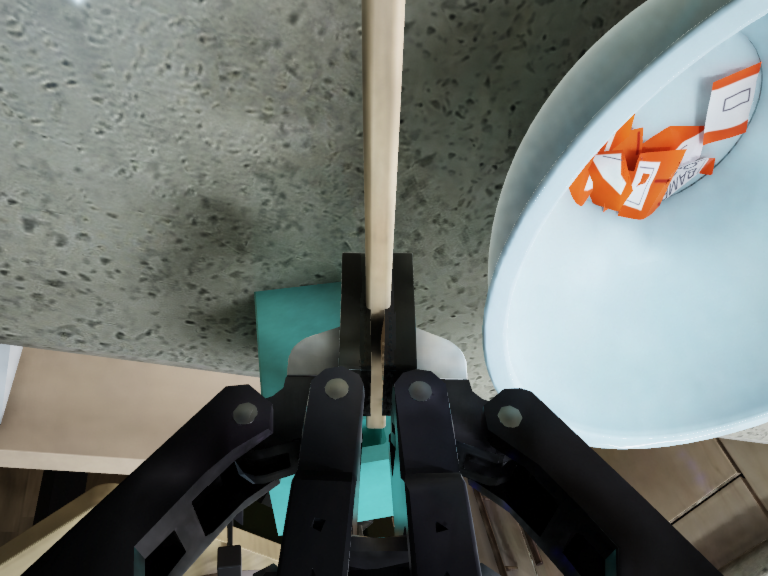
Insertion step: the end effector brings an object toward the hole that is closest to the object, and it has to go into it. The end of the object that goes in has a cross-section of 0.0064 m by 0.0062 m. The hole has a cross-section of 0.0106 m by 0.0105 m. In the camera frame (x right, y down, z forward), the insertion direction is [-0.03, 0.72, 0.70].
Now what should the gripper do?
Tilt the object's tail end 7° away from the camera, pivoting on its leading end. Turn it 10° counterclockwise, as seen from its tail end. Move the object 2.2 mm left and 1.5 mm away from the camera. Then push it straight in.

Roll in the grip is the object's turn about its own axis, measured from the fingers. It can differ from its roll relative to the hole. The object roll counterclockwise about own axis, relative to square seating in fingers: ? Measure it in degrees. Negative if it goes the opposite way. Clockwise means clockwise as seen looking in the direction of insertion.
1
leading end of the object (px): (375, 420)
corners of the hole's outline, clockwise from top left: (350, 421), (381, 416), (387, 443), (355, 448)
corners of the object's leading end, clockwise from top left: (365, 411), (385, 411), (385, 429), (366, 429)
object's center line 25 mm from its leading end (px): (376, 380)
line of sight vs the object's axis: 27°
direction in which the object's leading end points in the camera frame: [-0.02, 0.63, 0.78]
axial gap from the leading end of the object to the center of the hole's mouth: 9.3 mm
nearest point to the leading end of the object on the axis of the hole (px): (369, 416)
